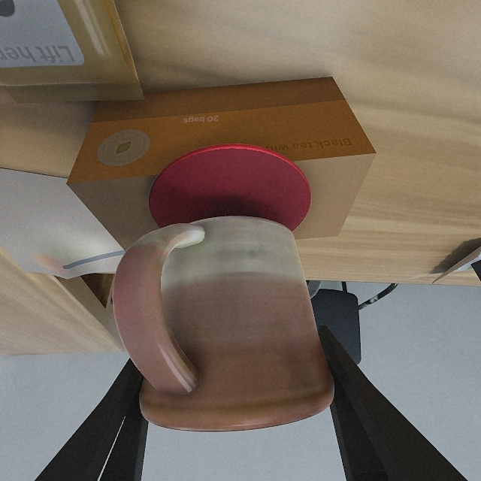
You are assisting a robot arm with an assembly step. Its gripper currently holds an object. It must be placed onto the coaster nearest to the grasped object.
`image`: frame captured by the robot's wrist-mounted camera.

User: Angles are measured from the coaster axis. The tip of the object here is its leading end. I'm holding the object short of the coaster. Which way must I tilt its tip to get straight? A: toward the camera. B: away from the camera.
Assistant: B
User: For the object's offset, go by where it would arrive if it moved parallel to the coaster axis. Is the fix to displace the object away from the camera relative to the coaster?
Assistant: No
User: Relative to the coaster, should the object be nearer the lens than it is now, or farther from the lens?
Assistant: Nearer
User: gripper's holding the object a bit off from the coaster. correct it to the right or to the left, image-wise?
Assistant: to the right
